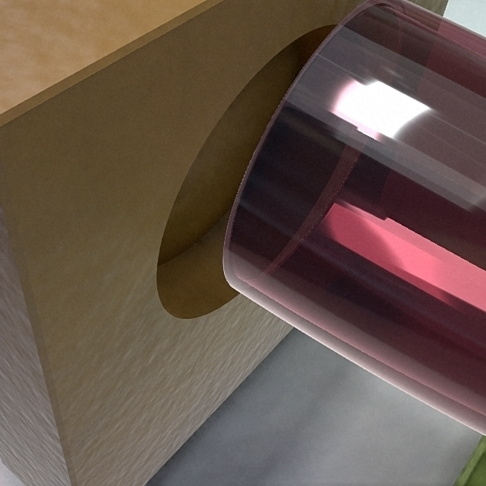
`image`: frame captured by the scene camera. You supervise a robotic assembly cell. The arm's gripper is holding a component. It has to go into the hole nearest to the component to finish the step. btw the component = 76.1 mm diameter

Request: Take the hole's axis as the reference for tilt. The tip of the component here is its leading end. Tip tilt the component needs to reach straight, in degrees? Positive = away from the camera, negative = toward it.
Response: +2.7°

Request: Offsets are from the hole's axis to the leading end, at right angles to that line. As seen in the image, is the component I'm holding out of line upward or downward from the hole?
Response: upward

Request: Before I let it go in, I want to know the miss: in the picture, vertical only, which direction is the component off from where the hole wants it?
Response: Up

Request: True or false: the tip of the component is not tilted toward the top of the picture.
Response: True

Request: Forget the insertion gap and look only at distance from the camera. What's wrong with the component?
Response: Too far from the camera.

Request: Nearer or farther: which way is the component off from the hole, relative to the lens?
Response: Farther
